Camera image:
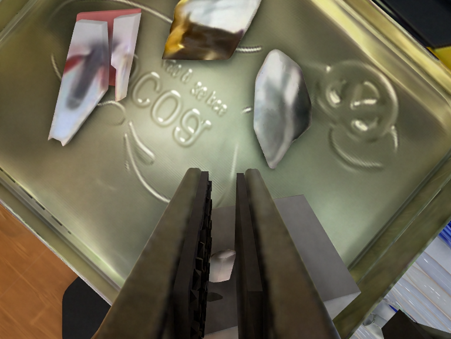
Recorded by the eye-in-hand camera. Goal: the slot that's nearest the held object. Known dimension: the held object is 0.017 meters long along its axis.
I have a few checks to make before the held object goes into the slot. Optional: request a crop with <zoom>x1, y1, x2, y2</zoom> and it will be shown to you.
<zoom>150, 239, 250, 339</zoom>
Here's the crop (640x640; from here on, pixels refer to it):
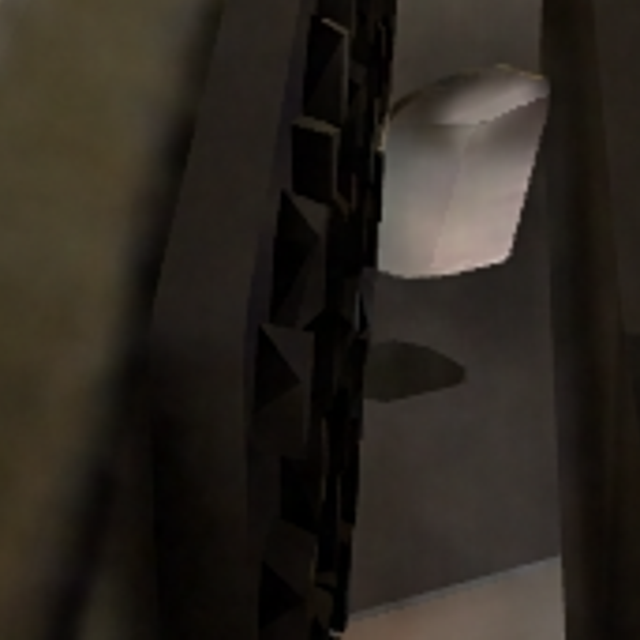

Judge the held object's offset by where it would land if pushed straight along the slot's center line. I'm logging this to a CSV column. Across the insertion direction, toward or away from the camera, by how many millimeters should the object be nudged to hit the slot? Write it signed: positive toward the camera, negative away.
-2

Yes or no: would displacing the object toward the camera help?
No

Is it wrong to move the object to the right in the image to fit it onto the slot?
Yes

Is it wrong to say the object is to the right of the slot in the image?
No

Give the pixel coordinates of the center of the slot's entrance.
(389, 371)

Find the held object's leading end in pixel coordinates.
(429, 264)

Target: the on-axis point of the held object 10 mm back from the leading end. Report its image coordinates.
(457, 161)

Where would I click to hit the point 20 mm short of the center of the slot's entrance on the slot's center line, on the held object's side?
(433, 194)

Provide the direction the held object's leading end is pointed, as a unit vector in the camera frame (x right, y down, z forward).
[-0.14, 0.70, 0.70]

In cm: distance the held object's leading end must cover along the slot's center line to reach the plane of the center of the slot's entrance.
1.6 cm

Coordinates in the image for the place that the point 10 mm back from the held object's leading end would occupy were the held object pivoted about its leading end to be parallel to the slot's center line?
(456, 162)

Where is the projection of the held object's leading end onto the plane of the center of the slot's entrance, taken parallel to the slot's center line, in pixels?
(393, 403)
